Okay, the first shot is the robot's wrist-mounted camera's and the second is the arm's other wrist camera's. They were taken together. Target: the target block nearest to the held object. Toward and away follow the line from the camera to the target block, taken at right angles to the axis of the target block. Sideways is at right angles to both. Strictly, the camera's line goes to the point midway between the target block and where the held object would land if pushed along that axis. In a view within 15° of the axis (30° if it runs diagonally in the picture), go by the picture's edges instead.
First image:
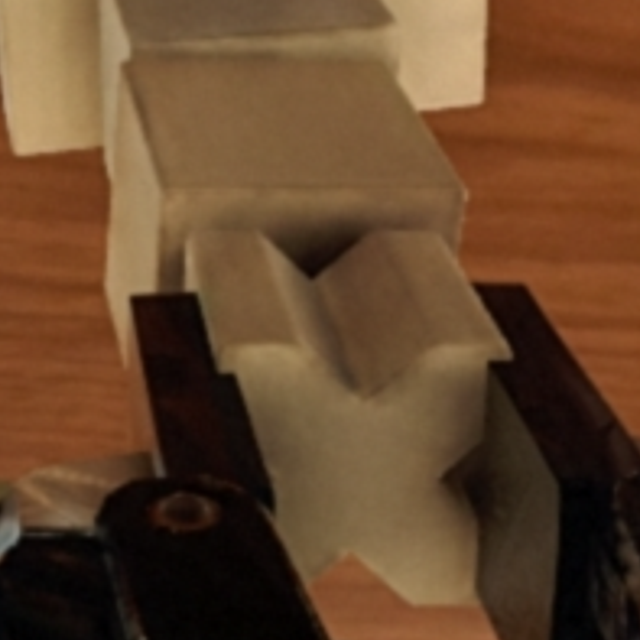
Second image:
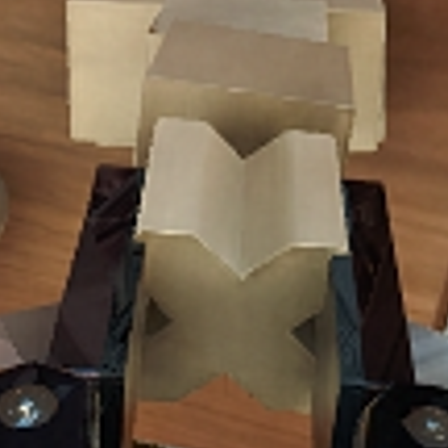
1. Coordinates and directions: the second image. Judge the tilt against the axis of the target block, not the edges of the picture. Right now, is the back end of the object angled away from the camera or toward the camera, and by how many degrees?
Away from the camera, 8 degrees

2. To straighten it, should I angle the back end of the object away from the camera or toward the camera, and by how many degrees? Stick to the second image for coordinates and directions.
Toward the camera, 8 degrees

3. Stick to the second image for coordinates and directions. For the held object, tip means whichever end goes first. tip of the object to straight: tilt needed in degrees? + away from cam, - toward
+8°

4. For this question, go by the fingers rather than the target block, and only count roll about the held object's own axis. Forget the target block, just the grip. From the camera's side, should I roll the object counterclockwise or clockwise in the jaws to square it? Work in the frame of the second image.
counterclockwise

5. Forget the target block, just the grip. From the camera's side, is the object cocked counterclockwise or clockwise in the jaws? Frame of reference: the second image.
clockwise

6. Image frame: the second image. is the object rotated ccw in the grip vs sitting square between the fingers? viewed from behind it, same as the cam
no

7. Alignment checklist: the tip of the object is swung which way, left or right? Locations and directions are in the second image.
left

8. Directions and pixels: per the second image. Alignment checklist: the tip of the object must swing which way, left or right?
right
